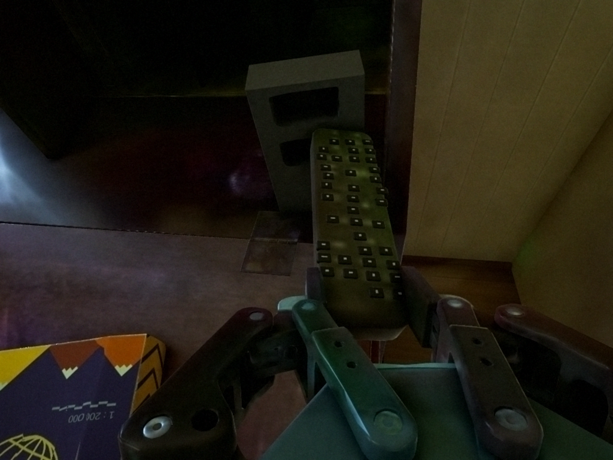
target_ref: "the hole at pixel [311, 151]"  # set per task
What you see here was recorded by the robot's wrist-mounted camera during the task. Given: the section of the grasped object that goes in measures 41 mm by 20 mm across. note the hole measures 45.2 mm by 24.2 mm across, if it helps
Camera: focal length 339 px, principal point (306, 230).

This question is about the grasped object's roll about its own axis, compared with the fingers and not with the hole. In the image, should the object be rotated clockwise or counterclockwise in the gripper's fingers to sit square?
counterclockwise
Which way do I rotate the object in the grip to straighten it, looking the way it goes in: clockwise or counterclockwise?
counterclockwise
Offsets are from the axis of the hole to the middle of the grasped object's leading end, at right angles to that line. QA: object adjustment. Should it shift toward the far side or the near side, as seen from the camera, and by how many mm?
Far side, 10 mm
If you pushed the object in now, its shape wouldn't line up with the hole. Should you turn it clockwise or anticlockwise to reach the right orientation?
Turn it anticlockwise.
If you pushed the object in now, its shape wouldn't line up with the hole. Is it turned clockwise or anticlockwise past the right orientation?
It's turned clockwise past it.
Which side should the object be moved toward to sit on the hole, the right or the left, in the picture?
left
